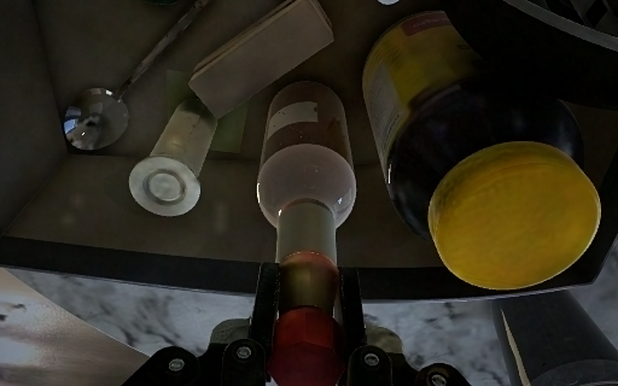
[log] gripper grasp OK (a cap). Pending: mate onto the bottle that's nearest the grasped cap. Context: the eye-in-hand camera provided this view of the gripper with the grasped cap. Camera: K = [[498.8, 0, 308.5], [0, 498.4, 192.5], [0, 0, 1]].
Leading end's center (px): (306, 335)
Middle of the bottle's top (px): (305, 324)
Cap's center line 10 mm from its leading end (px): (306, 358)
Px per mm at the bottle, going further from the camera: 2.1
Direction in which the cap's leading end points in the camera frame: [0.01, -0.48, 0.88]
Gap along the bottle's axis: 0.005 m
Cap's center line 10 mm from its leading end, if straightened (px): (306, 359)
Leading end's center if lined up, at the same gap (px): (305, 335)
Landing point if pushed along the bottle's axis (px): (306, 323)
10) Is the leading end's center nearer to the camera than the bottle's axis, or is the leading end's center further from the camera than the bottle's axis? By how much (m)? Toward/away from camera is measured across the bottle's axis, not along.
0.000 m
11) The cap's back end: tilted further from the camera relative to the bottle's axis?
No
